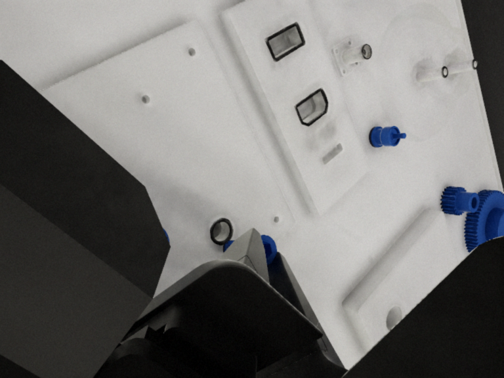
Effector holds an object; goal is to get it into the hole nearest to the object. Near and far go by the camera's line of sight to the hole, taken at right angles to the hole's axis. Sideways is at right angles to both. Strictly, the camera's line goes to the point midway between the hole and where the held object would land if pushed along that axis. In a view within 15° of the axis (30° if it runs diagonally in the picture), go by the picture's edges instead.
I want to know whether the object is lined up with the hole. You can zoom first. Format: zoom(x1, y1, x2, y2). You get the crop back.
zoom(180, 200, 280, 300)
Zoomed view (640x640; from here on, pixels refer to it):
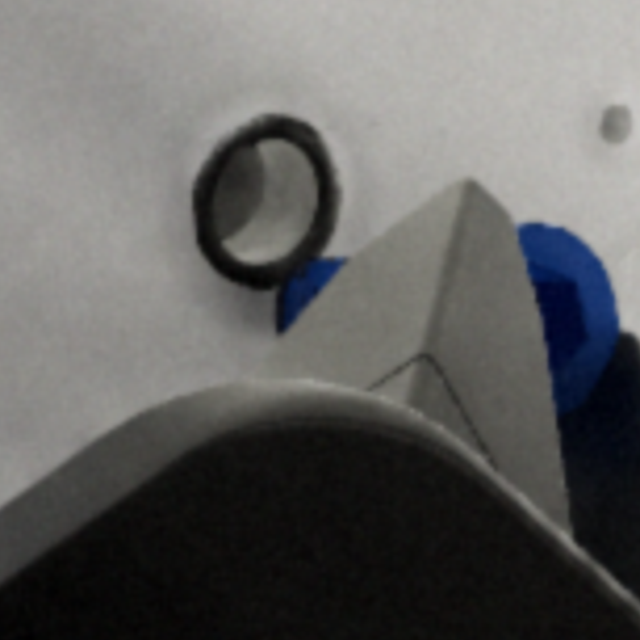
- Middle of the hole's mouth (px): [268, 202]
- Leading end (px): [320, 313]
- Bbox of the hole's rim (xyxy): [213, 139, 322, 264]
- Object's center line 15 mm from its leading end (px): [432, 317]
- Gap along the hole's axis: 4.6 mm
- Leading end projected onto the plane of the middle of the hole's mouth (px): [288, 300]
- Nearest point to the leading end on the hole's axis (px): [299, 213]
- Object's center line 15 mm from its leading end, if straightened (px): [433, 359]
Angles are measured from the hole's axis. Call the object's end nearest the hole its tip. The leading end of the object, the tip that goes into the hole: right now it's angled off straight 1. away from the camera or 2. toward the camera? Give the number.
1
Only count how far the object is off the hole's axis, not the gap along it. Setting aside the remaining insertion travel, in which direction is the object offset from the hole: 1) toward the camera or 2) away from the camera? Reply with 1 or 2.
2
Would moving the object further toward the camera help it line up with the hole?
Yes
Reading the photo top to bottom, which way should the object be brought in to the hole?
Toward the top
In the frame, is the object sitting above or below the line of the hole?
Below
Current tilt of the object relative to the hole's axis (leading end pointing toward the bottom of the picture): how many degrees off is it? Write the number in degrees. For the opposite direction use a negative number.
10
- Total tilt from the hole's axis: 11 degrees
